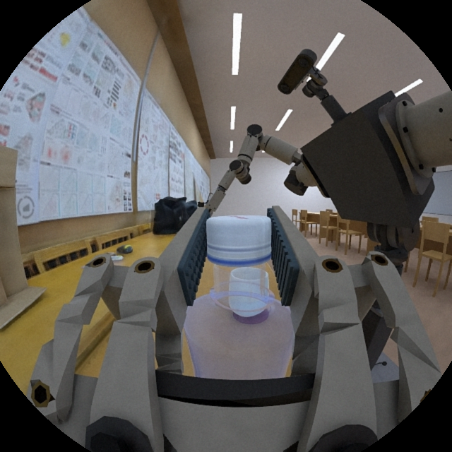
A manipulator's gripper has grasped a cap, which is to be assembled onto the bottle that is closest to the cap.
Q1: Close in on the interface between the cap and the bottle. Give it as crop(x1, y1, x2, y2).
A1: crop(190, 210, 290, 310)
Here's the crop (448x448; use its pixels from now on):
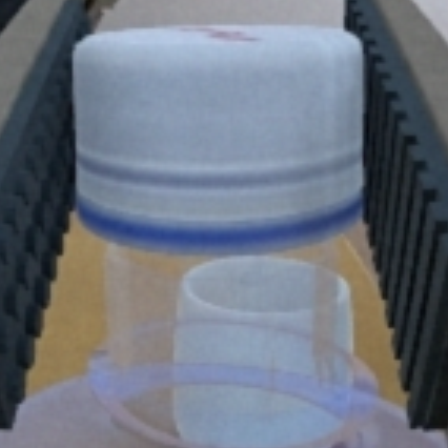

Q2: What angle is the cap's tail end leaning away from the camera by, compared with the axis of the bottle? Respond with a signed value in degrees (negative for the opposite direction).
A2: 0

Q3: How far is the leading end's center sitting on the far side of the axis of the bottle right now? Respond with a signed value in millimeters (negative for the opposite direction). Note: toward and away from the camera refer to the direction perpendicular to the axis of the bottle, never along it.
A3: +1.6
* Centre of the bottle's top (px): (219, 241)
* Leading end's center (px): (220, 209)
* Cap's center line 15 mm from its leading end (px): (218, 84)
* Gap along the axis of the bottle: 3.5 mm
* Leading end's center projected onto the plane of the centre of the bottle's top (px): (220, 237)
